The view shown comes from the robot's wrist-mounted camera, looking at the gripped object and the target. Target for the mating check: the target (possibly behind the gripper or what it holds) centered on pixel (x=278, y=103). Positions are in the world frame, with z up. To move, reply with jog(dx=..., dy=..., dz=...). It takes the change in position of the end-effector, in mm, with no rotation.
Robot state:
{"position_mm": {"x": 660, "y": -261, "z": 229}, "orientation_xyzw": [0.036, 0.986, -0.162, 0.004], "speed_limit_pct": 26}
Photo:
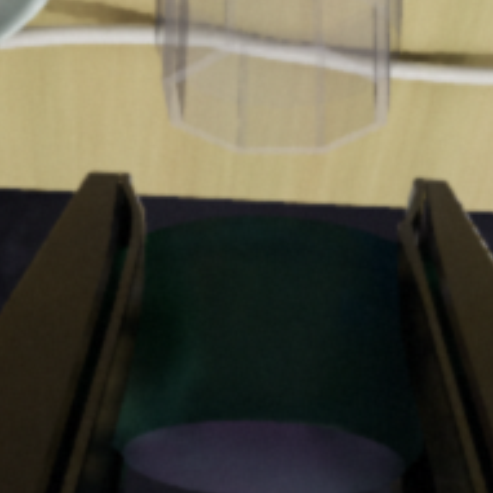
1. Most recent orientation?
[0.036, 0.986, -0.162, 0.004]

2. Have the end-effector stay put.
jog(dx=0, dy=0, dz=0)
